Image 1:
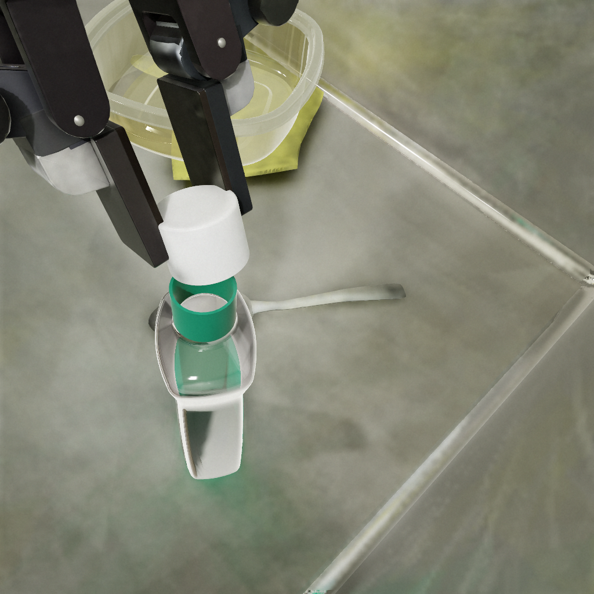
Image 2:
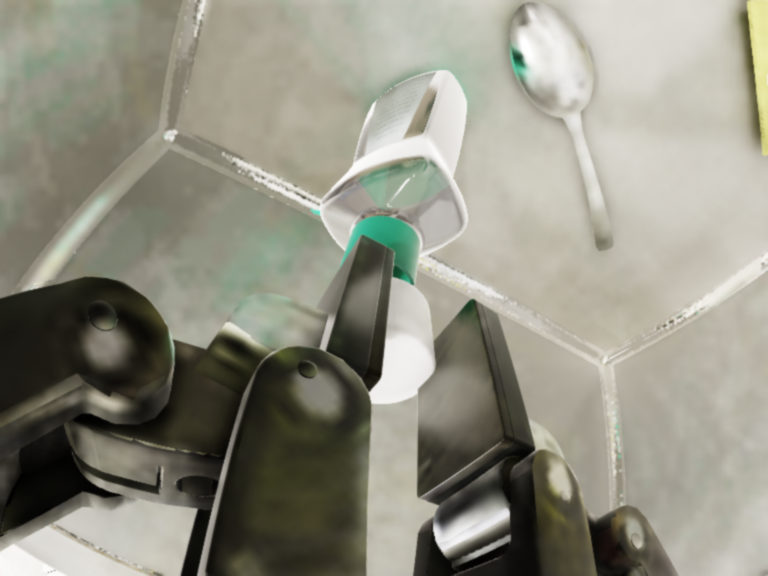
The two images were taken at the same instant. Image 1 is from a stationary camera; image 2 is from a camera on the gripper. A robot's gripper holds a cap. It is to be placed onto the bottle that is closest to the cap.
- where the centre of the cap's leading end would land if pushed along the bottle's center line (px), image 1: [210, 280]
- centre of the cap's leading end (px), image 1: [209, 259]
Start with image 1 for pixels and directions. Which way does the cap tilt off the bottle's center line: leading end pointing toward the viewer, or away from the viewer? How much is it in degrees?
15 degrees toward
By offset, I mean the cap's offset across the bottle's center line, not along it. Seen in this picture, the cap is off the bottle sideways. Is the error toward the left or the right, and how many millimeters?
Toward the right, 2 mm
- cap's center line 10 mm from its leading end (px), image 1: [201, 230]
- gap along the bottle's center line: 9 mm
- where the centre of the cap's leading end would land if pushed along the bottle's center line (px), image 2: [388, 287]
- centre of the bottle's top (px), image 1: [203, 287]
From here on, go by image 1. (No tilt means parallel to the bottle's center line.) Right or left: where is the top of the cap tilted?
left
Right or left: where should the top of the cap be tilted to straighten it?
right
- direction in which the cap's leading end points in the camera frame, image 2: [0.02, -0.54, 0.84]
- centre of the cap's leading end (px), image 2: [381, 316]
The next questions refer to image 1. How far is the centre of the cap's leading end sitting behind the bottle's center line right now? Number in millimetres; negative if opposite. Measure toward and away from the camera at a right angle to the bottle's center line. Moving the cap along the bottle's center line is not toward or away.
3
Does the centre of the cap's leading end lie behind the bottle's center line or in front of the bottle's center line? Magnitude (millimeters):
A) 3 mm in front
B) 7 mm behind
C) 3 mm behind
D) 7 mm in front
C
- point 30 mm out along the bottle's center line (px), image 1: [199, 215]
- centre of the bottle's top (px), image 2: [375, 284]
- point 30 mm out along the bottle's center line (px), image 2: [350, 389]
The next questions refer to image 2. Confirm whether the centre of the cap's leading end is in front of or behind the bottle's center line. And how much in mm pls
0 mm
